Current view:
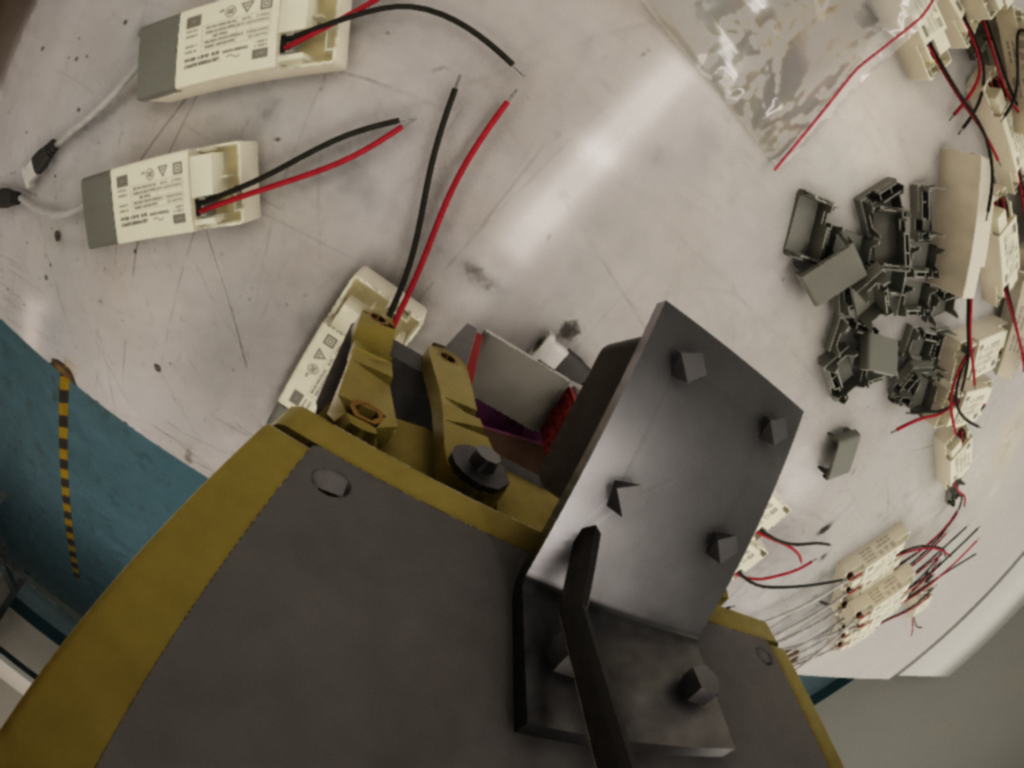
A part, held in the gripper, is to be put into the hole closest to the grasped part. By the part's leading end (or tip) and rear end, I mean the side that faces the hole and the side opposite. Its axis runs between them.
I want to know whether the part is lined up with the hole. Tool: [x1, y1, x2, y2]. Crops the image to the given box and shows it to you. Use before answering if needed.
[370, 330, 590, 550]
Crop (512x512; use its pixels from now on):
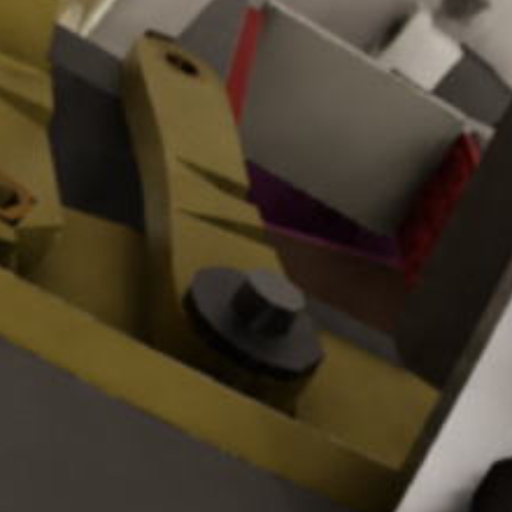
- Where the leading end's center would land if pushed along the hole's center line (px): [280, 202]
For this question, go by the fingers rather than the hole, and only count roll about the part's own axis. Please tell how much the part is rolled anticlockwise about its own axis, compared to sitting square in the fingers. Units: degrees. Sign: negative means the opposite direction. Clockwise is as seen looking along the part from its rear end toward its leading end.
-3
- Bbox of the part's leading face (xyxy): [193, 111, 390, 237]
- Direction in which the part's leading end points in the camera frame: [-0.52, 0.83, 0.20]
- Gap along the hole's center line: 6.7 mm
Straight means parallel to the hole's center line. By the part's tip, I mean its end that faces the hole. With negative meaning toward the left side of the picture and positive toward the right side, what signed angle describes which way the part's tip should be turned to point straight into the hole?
+7°
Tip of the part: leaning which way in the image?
Left
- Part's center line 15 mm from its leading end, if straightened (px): [326, 101]
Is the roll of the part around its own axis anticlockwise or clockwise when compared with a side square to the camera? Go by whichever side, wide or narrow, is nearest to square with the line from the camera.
Anticlockwise
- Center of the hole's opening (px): [285, 196]
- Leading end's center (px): [293, 172]
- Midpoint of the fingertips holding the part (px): [329, 123]
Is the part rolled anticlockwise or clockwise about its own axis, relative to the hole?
Clockwise
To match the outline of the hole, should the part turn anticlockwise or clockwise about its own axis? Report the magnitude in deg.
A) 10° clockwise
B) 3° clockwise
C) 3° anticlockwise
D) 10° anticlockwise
D
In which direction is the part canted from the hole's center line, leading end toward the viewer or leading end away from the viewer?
Toward
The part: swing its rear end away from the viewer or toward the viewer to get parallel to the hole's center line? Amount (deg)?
13° toward
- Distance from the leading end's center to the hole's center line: 2.9 mm
